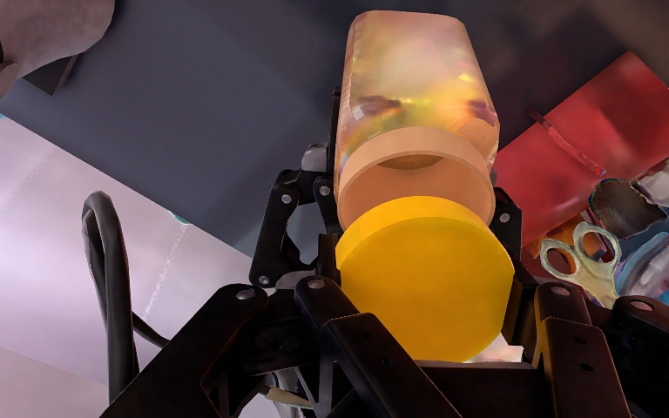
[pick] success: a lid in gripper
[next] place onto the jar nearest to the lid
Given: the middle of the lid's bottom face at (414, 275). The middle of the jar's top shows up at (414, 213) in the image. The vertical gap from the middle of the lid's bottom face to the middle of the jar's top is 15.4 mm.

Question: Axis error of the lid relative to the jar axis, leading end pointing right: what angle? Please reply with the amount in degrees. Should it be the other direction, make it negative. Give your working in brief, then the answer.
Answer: Leading end at (414, 275)
10 mm back along its center line: (419, 291)
If it were straight, that would be at (416, 299)
The difference has a component of 4.3 px right
At about 3.11 px/mm, that's 4.3 / 3.11 = 1.4 mm
Its back end leans asin(1.4 / 10) = 8° that way, so its leading end points left
So: -8
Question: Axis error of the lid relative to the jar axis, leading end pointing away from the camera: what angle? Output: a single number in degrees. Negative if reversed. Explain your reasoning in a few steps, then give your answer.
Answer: If it were straight, the lid would be seen about 52° from end-on
It's seen about 33° from end-on
Its back end leans 52 - 33 = 19° toward the camera, so its leading end points away from the camera
So: 19
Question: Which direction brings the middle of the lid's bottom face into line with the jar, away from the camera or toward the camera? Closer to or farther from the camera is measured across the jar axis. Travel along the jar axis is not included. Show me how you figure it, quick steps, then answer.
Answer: Leading end at (414, 275), jar at (414, 213)
Gap along the axis ≈ 15.4 mm
Pushed straight on, it lands at (411, 242)
Its miss has a component of 28.4 px away from the camera
Scale that way ≈ 1.93 px/mm
Offset = 28.4 / 1.93 = 14.7 mm
So: Toward
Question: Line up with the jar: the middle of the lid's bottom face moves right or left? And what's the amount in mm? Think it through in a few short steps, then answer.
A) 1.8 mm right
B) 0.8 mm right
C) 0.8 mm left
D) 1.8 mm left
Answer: Leading end at (414, 275), jar at (414, 213)
Gap along the axis ≈ 15.4 mm
Pushed straight on, it lands at (411, 242)
Its miss has a component of 5.0 px left
Scale that way ≈ 2.83 px/mm
Offset = 5.0 / 2.83 = 1.8 mm
So: A
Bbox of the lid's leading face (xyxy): [329, 195, 499, 343]
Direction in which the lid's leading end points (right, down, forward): [-0.01, -0.39, 0.92]
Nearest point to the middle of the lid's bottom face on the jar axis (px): (417, 246)
